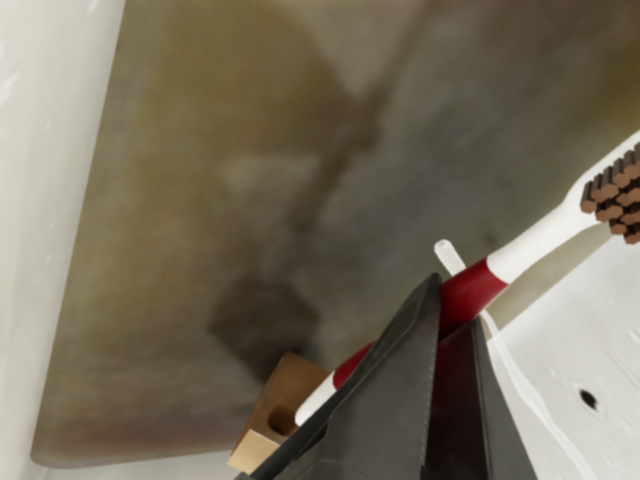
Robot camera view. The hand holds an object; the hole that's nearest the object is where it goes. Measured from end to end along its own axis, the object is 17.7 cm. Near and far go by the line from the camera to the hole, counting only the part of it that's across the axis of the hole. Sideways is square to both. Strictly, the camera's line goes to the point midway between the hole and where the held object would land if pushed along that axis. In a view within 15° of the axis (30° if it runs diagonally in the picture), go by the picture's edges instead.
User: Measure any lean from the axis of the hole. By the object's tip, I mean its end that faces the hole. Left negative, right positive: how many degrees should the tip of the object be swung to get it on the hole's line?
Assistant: 8.6°
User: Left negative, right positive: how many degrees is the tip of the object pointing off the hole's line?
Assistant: -8.6°
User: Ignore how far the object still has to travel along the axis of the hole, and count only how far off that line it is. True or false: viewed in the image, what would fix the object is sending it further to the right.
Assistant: False
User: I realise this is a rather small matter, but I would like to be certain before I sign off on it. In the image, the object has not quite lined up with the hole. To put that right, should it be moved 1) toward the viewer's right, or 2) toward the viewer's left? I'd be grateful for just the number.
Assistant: 2
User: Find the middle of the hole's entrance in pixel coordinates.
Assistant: [283, 420]
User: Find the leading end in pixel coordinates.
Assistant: [298, 422]
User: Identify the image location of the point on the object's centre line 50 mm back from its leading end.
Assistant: [366, 371]
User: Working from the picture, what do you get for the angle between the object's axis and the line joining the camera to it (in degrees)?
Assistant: 36.4 deg
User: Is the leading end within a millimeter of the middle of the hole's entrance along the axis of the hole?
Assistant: No
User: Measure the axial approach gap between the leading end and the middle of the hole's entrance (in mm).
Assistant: 5.8 mm
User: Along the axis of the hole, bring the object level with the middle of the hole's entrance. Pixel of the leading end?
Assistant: [293, 428]
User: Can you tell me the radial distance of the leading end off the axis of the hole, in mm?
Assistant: 5.4 mm
